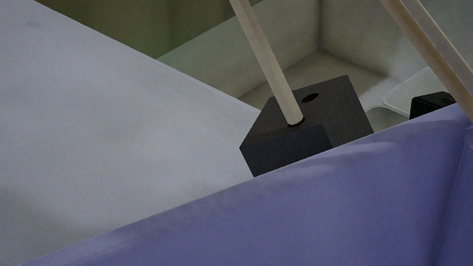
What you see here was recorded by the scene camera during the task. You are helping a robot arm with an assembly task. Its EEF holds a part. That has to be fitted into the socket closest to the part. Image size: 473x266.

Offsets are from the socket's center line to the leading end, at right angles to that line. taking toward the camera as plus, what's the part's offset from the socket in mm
+5.2 mm

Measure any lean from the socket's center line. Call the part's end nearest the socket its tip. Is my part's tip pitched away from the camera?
No.

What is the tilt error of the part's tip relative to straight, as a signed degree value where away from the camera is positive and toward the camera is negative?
-4°

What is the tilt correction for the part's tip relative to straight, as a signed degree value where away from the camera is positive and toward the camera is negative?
+4°
